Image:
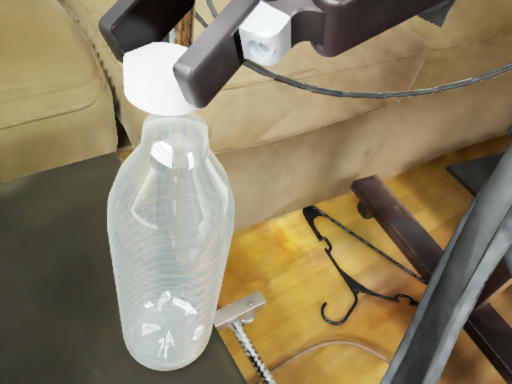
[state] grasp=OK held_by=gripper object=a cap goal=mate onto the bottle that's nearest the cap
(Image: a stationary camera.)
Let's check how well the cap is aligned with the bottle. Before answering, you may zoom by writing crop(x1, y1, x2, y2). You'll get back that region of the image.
crop(100, 50, 250, 200)
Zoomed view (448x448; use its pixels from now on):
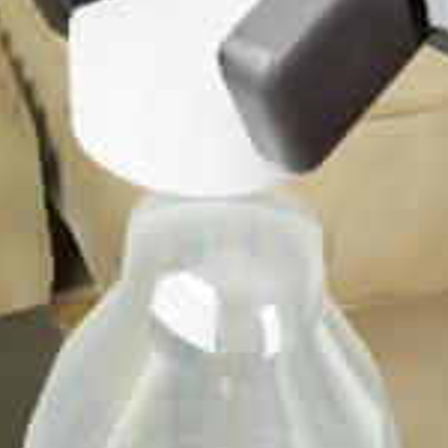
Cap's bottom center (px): (196, 125)
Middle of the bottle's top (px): (226, 232)
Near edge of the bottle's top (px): (225, 298)
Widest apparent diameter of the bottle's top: 197 px
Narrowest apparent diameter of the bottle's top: 125 px
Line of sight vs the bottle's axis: 50°
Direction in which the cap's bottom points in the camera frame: [-0.20, 0.69, 0.69]
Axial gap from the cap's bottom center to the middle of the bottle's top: 13.0 mm
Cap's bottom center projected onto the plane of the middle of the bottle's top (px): (194, 207)
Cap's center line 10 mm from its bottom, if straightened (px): (197, 54)
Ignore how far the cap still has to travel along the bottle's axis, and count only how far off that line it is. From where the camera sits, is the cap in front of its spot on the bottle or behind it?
behind
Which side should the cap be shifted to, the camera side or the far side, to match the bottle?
The camera side, 4.6 mm.
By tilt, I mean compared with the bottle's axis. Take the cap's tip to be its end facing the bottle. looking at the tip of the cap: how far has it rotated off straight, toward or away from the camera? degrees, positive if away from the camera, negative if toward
-2°
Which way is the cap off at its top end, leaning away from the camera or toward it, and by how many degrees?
Away from the camera, 2°
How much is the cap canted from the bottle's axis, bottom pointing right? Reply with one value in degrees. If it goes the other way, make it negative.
-2
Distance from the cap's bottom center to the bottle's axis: 6.2 mm
